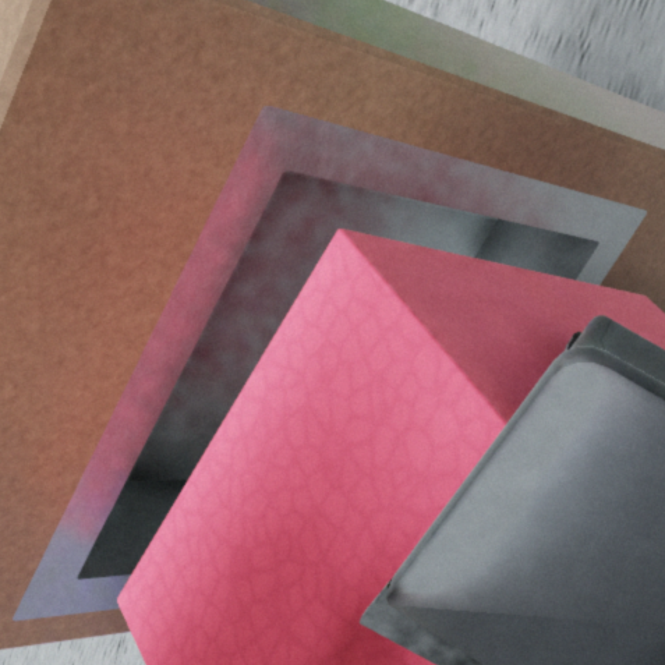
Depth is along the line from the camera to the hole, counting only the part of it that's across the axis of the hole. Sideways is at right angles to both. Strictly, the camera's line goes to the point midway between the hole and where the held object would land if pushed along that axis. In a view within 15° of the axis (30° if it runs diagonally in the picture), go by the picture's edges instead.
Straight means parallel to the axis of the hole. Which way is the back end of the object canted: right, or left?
It's canted left.
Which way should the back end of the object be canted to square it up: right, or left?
It should be canted right.
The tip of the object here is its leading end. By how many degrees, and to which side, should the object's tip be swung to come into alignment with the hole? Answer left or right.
4 degrees, left
